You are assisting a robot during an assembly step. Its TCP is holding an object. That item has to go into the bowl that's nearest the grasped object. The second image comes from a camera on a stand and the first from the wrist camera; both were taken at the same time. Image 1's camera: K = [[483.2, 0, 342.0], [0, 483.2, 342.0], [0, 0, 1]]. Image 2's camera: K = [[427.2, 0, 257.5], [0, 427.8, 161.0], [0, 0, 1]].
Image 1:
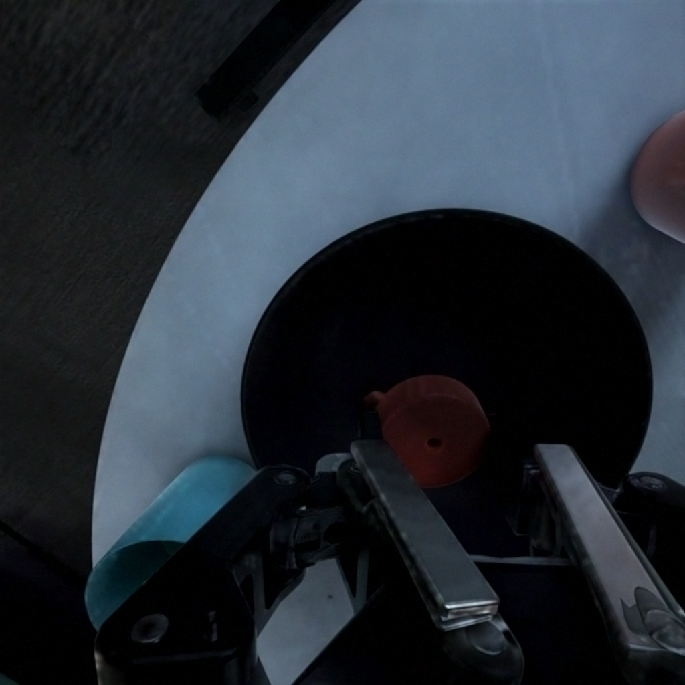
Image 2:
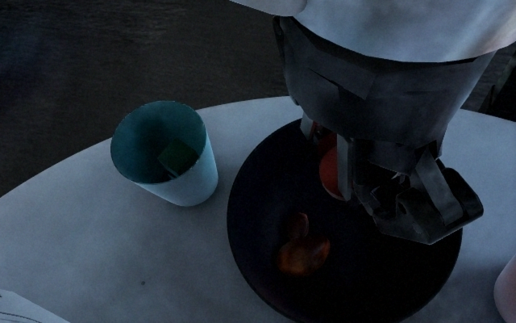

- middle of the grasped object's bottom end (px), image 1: [426, 421]
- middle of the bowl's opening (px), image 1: [438, 416]
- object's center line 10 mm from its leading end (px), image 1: [431, 438]
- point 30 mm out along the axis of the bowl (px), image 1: [449, 455]
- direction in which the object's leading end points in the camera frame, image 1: [-0.02, -0.44, 0.90]
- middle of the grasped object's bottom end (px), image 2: [348, 174]
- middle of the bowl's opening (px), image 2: [338, 209]
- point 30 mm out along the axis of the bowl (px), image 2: [338, 195]
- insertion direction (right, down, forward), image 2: [0.16, 0.42, 0.89]
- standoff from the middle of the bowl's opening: 30.7 mm
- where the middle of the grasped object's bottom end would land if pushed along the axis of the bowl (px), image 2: [347, 190]
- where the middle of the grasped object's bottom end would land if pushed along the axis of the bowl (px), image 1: [418, 385]

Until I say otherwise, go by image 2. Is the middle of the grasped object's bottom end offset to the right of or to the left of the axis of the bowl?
right

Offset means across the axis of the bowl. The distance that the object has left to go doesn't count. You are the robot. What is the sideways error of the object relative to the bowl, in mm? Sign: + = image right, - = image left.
+6.1 mm

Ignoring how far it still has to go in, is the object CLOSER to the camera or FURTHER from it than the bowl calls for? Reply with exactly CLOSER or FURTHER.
FURTHER

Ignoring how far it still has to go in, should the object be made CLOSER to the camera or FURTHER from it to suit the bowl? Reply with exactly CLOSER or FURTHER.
CLOSER

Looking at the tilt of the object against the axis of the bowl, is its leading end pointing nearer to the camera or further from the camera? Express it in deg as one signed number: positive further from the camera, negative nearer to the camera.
7

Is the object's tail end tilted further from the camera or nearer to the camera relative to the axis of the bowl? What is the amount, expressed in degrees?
7° nearer
